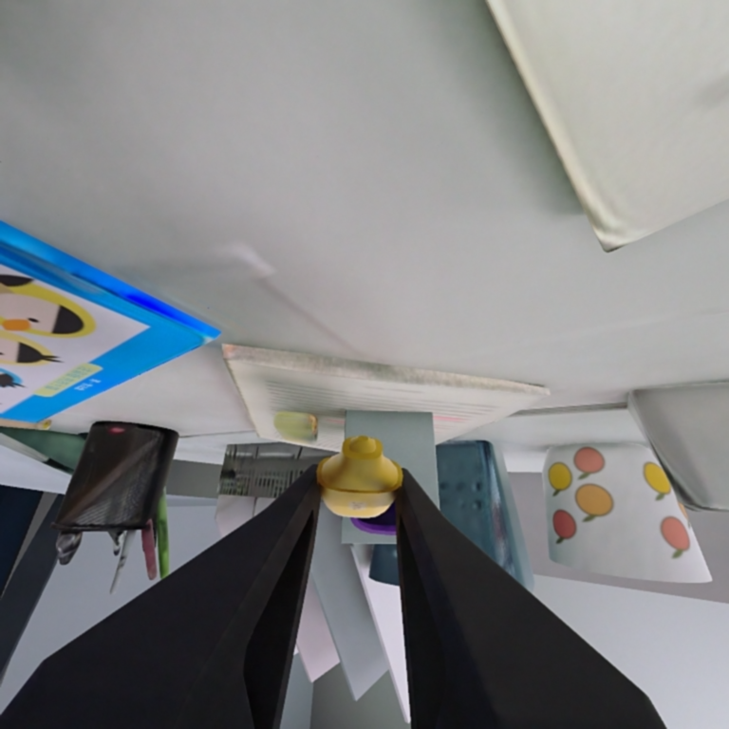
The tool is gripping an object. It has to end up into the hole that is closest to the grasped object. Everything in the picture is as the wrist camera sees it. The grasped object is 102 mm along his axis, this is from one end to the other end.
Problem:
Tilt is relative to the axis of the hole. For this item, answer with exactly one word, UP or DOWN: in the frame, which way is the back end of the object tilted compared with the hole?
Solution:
UP
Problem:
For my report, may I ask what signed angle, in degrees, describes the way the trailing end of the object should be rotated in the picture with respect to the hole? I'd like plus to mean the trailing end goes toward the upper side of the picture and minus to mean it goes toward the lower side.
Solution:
-9°
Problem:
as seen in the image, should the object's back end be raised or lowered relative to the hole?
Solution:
it should be lowered.
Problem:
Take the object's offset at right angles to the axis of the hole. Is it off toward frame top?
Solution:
Yes
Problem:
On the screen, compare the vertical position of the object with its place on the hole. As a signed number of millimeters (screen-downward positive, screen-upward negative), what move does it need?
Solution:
+4 mm
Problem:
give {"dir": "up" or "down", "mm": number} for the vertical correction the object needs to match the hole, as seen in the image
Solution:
{"dir": "down", "mm": 4}
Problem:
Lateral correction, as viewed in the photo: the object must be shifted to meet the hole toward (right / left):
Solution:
Right
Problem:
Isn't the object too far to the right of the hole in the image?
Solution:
No
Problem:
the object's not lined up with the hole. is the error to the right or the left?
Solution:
to the left
